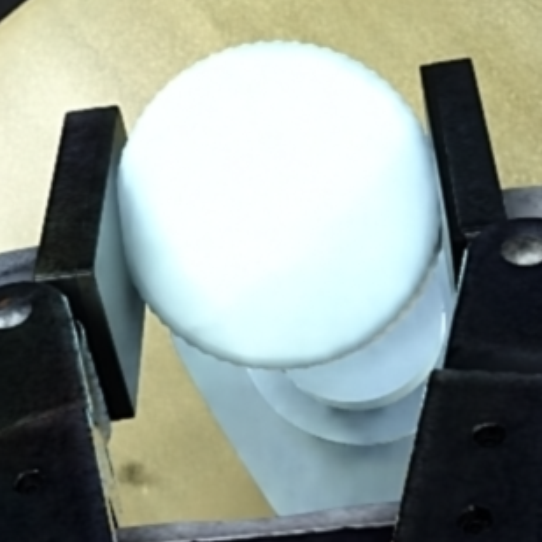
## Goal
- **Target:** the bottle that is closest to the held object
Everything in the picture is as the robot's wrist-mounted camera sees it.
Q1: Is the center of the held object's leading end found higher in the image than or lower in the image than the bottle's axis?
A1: higher
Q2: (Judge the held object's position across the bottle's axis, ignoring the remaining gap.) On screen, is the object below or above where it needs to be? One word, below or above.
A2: above
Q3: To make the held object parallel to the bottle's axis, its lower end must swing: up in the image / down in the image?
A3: down
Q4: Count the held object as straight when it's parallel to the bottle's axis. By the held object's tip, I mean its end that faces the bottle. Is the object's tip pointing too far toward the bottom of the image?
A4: No
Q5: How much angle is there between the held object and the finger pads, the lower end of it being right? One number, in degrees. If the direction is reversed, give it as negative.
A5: 2
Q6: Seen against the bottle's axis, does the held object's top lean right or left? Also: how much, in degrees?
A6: right, 1 degree
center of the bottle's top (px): (349,309)
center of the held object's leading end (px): (291,212)
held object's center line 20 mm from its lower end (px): (273,203)
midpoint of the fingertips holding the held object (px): (275,144)
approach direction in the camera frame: [0.21, 0.29, 0.93]
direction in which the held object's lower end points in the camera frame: [0.20, 0.10, 0.97]
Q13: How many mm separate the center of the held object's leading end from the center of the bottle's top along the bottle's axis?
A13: Can't tell exactly when looking along the axis: roughly 21 to 45 mm. A side view would help.
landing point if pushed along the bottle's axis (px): (319,263)
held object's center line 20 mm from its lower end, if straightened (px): (270,172)
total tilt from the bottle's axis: 11 degrees
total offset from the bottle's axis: 9 mm
